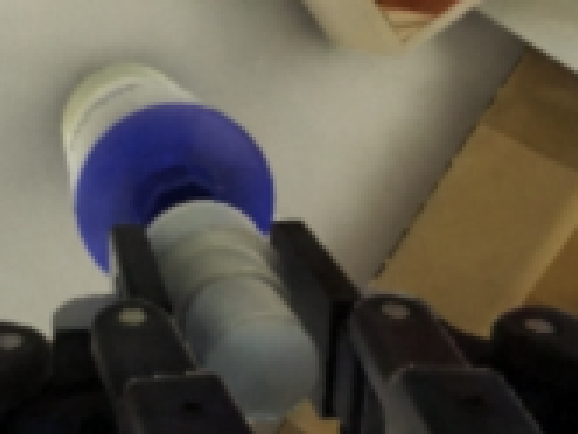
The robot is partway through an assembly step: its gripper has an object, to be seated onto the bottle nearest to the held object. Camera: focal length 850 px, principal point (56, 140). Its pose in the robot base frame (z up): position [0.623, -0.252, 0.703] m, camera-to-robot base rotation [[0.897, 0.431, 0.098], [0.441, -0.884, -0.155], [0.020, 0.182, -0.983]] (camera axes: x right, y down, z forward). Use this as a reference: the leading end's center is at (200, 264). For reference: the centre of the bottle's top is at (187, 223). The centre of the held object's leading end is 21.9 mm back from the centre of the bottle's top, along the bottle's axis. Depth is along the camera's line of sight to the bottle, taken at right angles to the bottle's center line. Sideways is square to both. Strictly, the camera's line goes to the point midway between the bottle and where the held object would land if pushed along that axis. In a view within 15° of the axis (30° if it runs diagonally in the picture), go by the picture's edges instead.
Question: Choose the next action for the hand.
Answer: Shift the object 2.2 mm to the right and 1.7 mm nearer to the camera. Then push it straight on.
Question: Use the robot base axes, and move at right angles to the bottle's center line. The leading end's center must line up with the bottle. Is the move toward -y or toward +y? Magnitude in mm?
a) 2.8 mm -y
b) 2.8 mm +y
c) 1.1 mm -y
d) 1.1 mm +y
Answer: b
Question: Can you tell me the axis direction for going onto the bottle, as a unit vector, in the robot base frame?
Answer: [0.00, 0.00, -1.00]
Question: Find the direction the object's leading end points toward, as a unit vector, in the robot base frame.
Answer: [0.00, -0.01, -1.00]
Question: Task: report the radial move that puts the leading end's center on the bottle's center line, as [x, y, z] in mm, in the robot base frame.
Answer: [-0.2, 2.8, 0.0]
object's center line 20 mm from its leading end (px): (220, 300)
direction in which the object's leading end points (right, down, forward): [-0.02, -0.18, 0.98]
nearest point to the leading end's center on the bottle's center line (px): (205, 252)
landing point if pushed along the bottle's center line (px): (182, 233)
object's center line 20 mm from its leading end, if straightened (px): (220, 300)
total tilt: 0°
